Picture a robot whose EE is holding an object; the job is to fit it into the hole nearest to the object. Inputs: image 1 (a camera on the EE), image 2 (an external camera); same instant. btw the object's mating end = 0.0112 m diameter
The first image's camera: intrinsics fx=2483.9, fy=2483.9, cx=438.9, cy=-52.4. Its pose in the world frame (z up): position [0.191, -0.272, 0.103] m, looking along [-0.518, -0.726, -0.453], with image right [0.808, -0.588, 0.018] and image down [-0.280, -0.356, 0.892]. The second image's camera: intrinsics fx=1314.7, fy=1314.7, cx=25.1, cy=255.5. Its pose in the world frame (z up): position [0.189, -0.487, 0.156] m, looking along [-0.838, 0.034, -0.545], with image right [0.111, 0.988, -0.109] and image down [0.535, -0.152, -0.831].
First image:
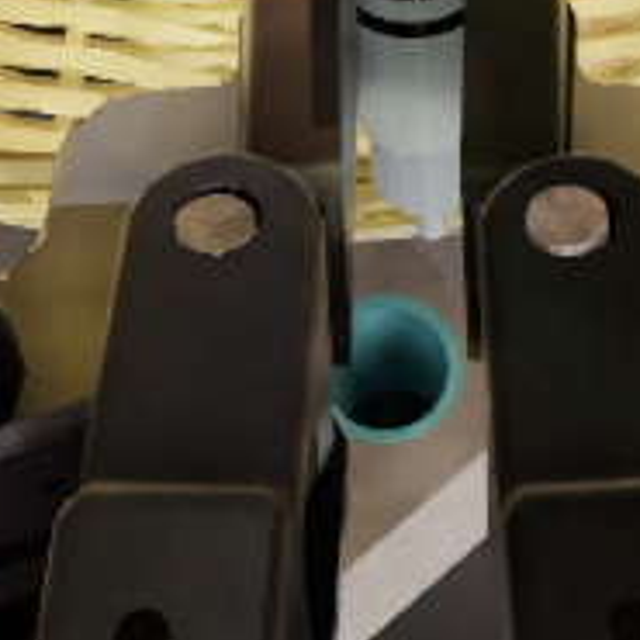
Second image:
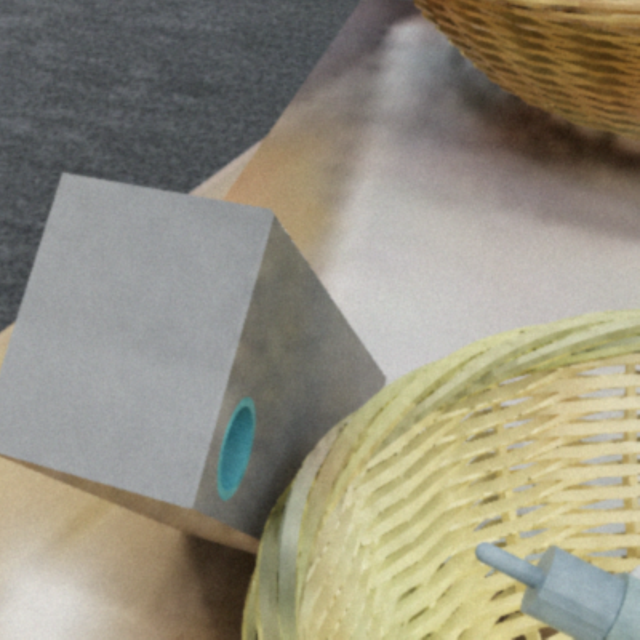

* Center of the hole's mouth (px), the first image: (385, 368)
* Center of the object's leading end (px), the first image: (433, 234)
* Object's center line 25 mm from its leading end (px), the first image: (418, 29)
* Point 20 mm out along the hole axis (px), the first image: (377, 300)
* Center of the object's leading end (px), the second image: (475, 547)
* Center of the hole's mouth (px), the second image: (236, 448)
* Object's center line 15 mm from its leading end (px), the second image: (592, 606)
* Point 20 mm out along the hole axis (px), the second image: (379, 486)
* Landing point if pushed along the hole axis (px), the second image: (223, 477)
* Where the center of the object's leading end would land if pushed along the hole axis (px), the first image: (439, 357)
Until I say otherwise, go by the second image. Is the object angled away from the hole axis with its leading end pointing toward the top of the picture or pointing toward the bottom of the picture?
Up
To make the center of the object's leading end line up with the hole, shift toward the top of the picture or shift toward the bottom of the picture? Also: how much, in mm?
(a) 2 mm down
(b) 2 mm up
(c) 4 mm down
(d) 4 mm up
d
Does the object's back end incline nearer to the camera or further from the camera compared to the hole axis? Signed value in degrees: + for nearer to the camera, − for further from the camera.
-14
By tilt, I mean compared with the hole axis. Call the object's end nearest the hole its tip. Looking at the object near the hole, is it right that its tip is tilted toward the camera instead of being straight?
Yes
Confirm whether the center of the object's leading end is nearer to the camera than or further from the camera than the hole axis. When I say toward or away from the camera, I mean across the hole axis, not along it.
Nearer
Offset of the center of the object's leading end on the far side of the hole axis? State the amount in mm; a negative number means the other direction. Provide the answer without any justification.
-3
